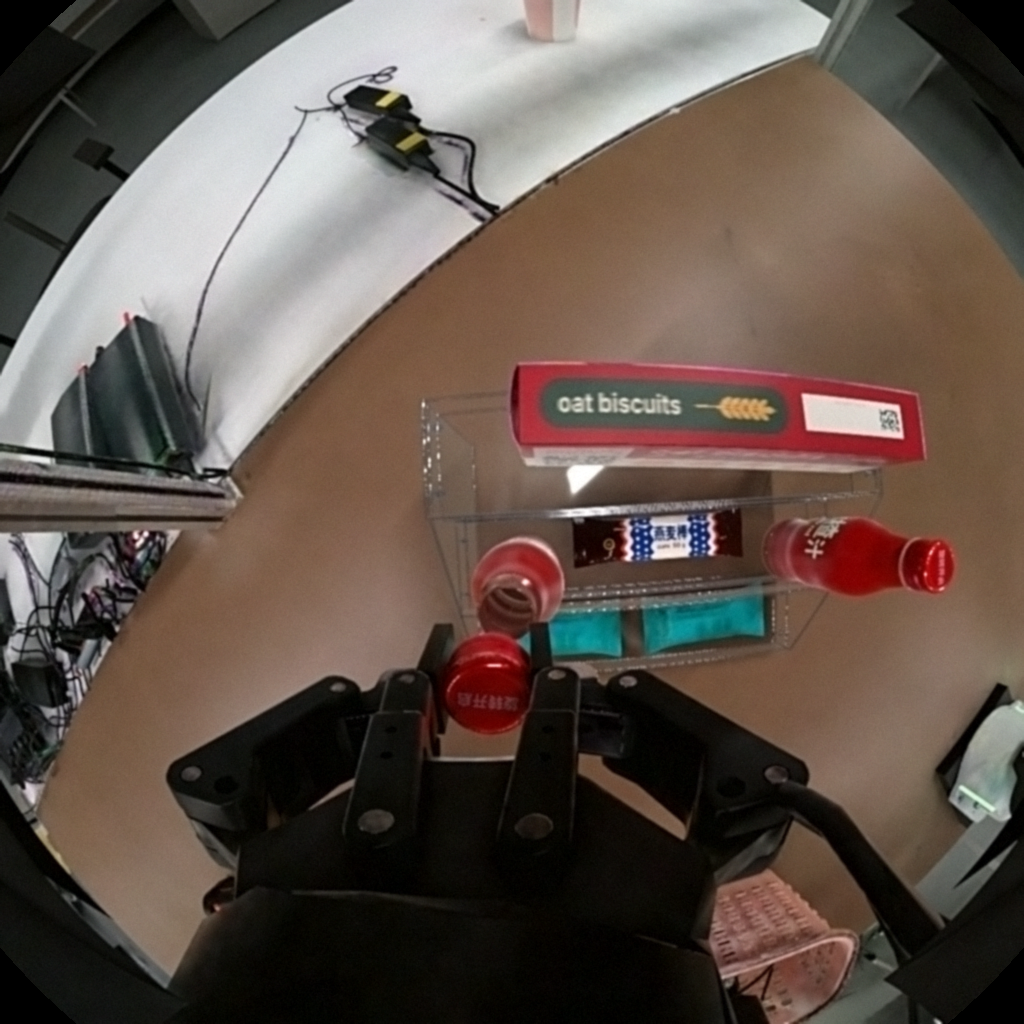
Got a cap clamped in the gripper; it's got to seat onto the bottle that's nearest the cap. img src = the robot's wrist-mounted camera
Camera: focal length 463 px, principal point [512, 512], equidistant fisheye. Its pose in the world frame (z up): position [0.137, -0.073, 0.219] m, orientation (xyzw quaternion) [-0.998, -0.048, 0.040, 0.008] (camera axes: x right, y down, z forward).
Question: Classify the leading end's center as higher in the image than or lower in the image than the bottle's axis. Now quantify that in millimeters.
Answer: Lower, 11.6 mm

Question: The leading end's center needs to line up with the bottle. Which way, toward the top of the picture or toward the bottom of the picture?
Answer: Up

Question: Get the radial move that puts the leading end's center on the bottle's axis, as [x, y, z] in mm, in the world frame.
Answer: [0.4, 11.7, 0.0]

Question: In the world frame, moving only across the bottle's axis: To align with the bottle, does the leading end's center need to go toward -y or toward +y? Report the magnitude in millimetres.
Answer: +y, 11.7 mm

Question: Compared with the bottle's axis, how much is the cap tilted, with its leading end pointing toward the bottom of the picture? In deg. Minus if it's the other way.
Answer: -11

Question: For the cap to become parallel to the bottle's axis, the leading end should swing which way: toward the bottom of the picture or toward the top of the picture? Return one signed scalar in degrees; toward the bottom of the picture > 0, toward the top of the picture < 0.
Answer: 11

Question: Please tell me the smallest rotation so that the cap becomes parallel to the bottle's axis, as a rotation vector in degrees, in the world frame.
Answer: [-10, -6, 0]

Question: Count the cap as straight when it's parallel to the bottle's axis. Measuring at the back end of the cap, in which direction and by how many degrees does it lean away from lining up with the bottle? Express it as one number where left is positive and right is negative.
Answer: -5°
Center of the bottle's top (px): [505, 614]
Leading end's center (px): [490, 670]
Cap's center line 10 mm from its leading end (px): [489, 685]
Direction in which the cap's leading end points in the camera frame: [0.00, -0.17, 0.99]

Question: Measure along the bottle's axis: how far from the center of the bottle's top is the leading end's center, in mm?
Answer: Unclear when looking along the axis: roughly 26 to 46 mm. A side view would help.
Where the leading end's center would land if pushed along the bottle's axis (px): [501, 642]
